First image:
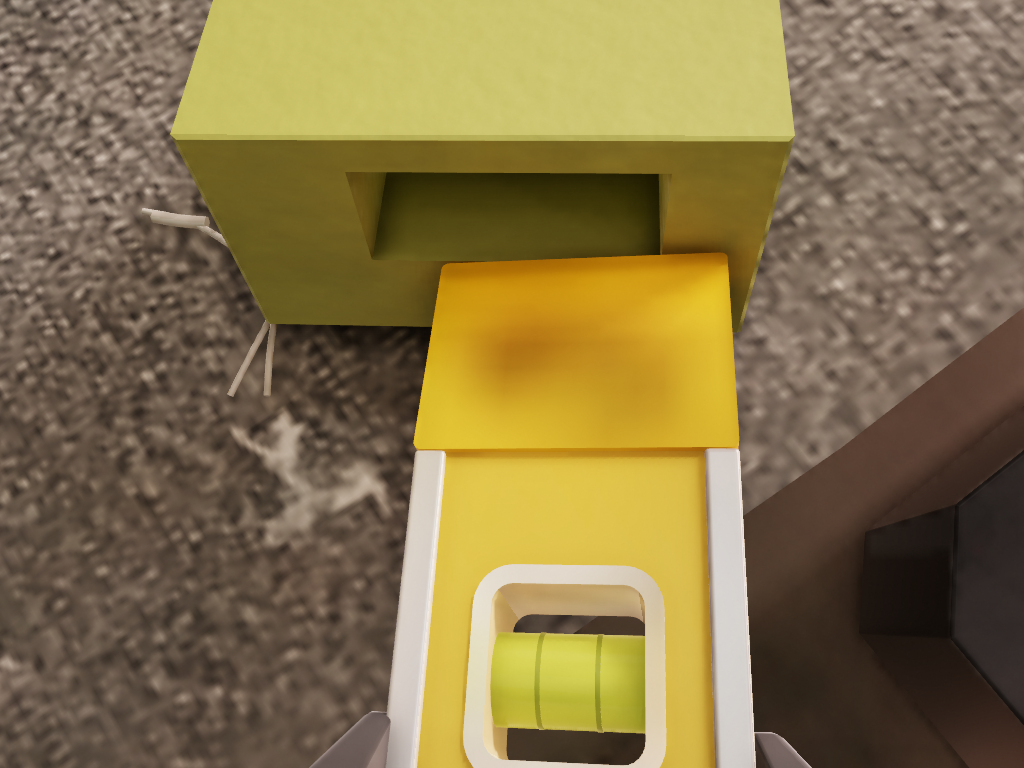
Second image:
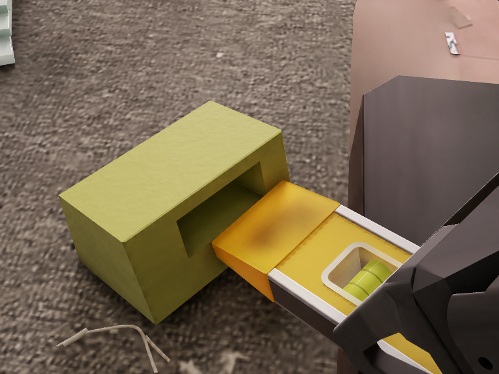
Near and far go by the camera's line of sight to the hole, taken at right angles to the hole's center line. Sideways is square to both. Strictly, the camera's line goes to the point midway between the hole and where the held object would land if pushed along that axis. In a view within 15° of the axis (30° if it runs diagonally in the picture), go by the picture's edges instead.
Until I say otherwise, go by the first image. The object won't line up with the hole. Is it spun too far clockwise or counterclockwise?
It's spun 5° too far counterclockwise.
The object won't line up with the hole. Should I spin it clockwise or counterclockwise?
Spin it 5° clockwise.
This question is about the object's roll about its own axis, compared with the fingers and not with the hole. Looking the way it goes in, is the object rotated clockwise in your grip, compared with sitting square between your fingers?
No
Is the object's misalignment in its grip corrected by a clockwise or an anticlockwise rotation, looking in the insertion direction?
Clockwise
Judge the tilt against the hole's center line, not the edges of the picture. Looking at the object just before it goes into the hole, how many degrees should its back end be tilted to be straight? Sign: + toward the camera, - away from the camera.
+3°
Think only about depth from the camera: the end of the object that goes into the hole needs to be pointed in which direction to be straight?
Away from the camera
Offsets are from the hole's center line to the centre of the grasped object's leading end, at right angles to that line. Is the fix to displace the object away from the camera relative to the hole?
No
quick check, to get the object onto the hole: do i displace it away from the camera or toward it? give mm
toward the camera, 10.1 mm
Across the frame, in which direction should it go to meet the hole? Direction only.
left
